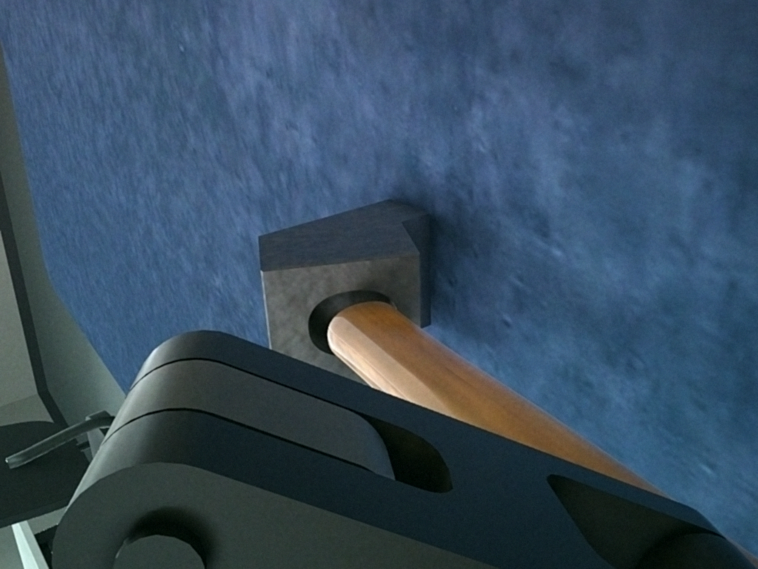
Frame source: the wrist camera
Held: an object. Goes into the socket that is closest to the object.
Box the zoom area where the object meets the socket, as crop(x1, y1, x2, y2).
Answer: crop(190, 230, 510, 550)
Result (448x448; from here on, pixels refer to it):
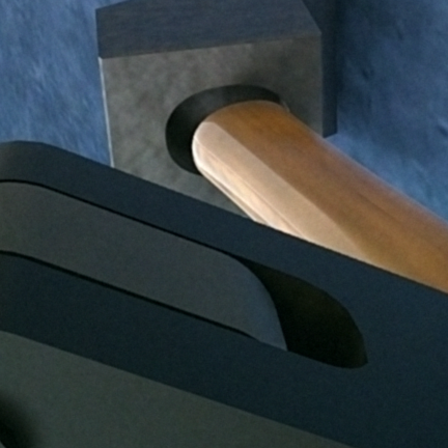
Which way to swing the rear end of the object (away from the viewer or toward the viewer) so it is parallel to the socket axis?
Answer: Away
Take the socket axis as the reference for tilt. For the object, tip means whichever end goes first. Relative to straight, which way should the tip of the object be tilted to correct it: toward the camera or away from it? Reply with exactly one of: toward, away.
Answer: toward
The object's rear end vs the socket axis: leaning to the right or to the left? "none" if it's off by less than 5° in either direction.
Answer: Right
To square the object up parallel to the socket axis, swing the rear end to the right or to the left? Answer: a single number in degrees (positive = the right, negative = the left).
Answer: -12.8
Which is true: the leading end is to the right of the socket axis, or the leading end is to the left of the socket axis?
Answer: Right
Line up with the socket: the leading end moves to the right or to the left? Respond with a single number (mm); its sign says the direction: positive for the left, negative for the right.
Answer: +2.6
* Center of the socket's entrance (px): (228, 131)
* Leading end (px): (242, 139)
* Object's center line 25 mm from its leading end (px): (278, 169)
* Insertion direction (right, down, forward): [-0.17, -0.40, 0.90]
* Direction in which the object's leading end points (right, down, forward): [-0.34, -0.22, 0.91]
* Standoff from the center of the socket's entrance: 5.3 mm
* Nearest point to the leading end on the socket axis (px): (231, 140)
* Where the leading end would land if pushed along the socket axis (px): (239, 130)
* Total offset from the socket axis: 2.7 mm
